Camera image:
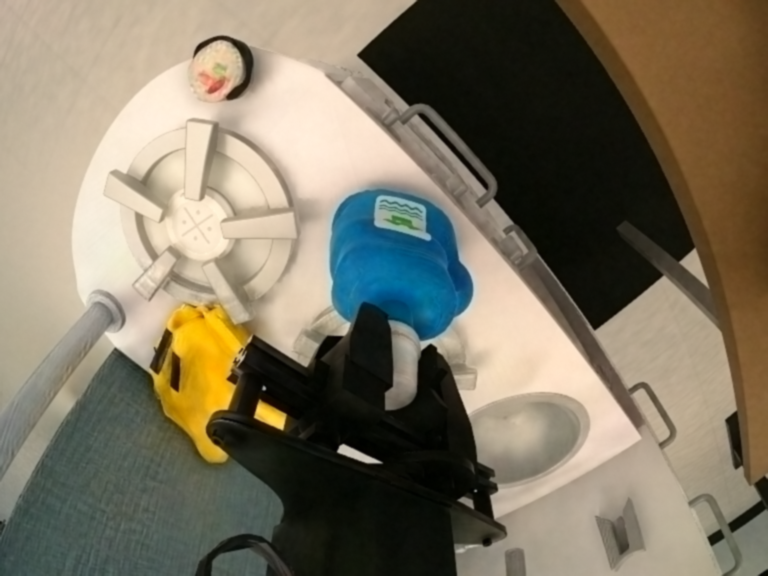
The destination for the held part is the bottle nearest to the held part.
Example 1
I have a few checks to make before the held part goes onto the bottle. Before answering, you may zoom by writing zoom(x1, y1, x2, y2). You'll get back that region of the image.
zoom(330, 310, 470, 450)
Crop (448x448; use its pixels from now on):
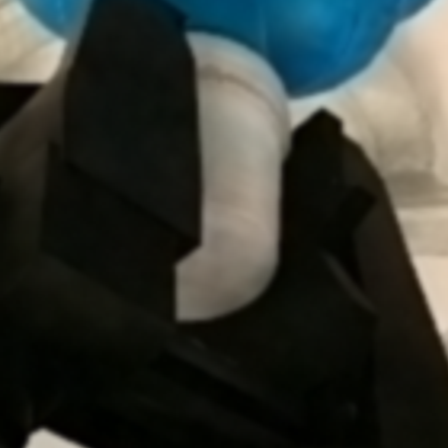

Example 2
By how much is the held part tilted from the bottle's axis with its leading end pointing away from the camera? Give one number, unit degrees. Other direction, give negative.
-3

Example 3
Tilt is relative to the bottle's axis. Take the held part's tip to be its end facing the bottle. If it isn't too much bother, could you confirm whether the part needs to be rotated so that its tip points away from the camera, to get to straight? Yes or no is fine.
Yes

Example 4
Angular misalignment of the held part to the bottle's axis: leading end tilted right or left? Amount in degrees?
2 degrees left

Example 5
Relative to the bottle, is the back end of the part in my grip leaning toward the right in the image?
Yes

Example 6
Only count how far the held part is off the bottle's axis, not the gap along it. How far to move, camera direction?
3.8 mm toward the camera.

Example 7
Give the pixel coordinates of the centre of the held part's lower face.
x=181, y=112

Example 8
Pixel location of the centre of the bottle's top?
x=202, y=78

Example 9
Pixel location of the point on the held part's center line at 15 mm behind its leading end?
x=184, y=204

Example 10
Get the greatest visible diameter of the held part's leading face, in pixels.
213

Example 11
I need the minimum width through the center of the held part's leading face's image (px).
158

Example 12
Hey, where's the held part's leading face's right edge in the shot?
x=288, y=110

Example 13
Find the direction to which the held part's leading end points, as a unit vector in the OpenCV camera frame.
[-0.02, -0.55, 0.83]

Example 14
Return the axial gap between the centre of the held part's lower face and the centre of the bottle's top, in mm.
1.7

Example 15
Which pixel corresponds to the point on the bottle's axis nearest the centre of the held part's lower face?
x=202, y=87

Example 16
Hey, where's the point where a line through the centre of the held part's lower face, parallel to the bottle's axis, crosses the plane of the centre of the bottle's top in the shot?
x=181, y=103
